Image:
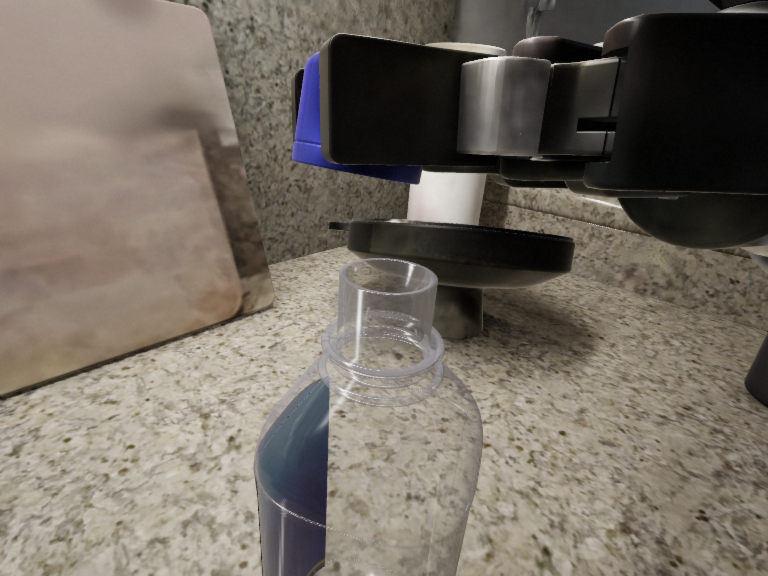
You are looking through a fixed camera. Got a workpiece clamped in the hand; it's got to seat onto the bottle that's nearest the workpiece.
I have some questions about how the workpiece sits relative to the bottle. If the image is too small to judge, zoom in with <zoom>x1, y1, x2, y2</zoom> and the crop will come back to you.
<zoom>230, 110, 540, 420</zoom>
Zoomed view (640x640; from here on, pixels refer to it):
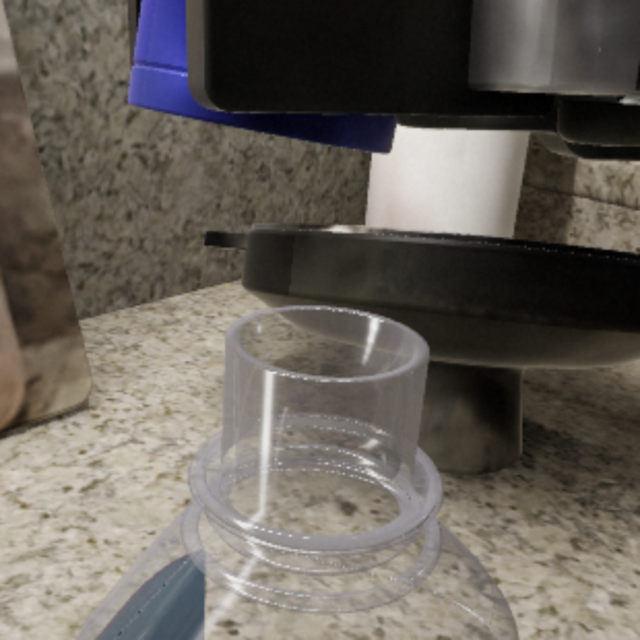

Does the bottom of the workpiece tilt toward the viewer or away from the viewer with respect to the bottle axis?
toward

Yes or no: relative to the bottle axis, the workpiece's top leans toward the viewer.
no

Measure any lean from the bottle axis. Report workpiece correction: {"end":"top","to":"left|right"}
{"end":"top","to":"left"}

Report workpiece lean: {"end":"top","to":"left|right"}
{"end":"top","to":"right"}

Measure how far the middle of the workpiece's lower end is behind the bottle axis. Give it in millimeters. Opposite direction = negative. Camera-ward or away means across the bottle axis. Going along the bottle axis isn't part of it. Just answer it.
4

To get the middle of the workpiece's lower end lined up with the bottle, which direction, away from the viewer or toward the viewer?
toward

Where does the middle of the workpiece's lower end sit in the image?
(261, 129)

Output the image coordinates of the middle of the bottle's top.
(327, 341)

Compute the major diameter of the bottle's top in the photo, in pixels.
202 px

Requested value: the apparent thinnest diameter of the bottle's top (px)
76 px

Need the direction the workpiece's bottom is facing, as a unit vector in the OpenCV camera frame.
[-0.18, 0.95, 0.26]

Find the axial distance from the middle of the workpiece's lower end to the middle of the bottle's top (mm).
24 mm

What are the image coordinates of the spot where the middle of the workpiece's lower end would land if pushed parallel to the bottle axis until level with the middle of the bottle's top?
(252, 324)
